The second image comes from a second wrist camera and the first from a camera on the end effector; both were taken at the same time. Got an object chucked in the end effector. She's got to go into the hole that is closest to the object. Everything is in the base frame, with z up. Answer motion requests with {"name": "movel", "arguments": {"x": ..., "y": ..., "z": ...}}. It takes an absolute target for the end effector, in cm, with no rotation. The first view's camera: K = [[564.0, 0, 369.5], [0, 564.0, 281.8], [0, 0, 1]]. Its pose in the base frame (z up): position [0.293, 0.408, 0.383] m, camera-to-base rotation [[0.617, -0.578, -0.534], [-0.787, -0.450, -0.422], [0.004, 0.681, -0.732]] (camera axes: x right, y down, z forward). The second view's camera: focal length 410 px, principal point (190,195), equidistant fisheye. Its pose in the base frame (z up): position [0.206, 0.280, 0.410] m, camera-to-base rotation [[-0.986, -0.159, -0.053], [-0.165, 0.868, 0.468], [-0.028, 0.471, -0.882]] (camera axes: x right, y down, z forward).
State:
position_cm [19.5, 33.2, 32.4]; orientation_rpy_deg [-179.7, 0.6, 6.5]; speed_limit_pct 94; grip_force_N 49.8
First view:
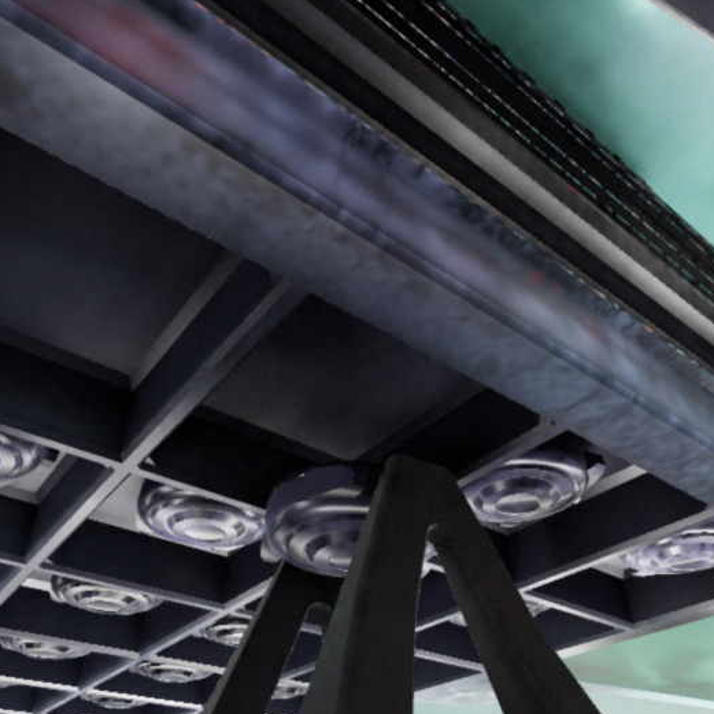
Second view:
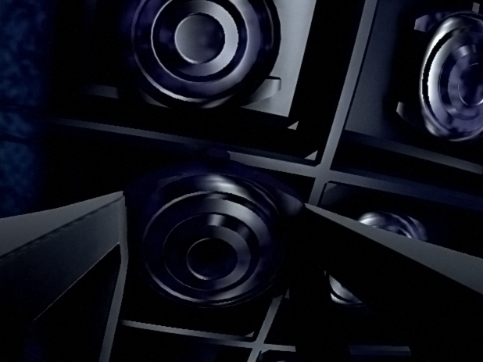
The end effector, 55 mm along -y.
{"name": "movel", "arguments": {"x": 19.5, "y": 27.7, "z": 32.4}}
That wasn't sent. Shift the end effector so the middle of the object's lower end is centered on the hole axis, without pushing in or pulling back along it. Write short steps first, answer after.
Now at [19.5, 33.2, 32.4]
Move by [1.1, 1.3, 0.0]
x: 19.5 + 1.1 = 20.6
y: 33.2 + 1.3 = 34.5
z: 32.4 + 0.0 = 32.4
Final answer: {"name": "movel", "arguments": {"x": 20.6, "y": 34.5, "z": 32.4}}
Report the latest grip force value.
49.8 N
